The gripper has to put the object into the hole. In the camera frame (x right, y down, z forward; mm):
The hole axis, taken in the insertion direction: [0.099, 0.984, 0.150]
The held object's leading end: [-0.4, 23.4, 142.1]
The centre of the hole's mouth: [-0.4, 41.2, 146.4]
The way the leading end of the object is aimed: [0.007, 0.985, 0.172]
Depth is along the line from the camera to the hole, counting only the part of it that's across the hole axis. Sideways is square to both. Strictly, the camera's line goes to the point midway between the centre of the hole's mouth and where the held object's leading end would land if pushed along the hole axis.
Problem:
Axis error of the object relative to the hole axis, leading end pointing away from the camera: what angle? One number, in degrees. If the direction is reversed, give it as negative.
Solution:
1
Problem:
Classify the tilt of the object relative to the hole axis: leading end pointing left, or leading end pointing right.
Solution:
left
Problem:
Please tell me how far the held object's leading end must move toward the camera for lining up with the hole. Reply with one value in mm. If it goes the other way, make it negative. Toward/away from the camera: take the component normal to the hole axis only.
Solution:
-1.7
